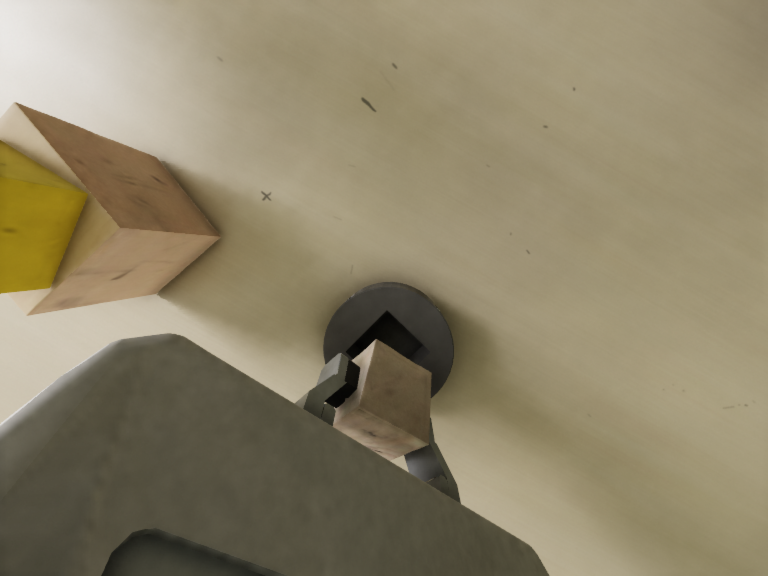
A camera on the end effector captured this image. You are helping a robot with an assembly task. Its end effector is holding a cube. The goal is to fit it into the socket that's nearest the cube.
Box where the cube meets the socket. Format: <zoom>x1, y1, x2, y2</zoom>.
<zoom>260, 260, 470, 470</zoom>
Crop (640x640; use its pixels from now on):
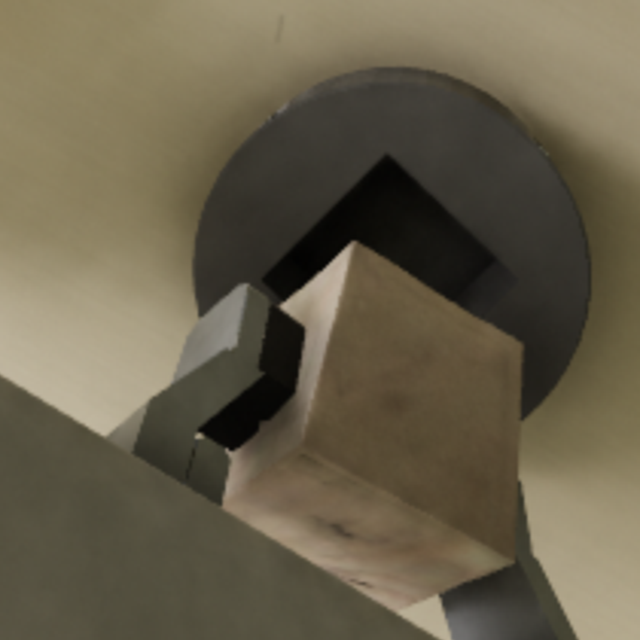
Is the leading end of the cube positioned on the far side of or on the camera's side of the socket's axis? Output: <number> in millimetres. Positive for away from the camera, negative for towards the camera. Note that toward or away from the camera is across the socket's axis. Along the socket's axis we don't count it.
0.7
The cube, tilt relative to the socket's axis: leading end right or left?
Right
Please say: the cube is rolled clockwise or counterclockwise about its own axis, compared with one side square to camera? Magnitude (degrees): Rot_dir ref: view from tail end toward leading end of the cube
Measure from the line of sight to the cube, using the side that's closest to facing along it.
Clockwise, 28°
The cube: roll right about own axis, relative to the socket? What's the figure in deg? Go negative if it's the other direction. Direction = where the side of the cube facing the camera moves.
-5
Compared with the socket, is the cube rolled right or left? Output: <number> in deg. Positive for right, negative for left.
-5
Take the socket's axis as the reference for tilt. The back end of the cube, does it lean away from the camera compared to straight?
Yes
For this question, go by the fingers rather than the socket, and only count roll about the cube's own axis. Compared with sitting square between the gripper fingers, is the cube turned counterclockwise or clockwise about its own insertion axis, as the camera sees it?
Counterclockwise
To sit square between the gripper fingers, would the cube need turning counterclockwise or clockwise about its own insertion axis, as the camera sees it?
Clockwise
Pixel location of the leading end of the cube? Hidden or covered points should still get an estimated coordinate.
[380, 338]
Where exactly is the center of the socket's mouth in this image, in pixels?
[389, 280]
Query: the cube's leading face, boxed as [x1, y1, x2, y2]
[248, 237, 523, 421]
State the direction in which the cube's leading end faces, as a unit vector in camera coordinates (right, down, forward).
[0.17, -0.58, 0.80]
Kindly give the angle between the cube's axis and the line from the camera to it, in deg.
54°
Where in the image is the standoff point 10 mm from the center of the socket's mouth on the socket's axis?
[387, 296]
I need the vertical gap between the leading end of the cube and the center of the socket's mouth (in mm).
29.6 mm
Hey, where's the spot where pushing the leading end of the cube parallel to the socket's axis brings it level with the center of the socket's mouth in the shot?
[387, 282]
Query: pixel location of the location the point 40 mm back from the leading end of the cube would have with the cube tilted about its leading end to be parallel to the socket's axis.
[365, 455]
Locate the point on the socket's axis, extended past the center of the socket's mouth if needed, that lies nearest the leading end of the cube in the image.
[382, 335]
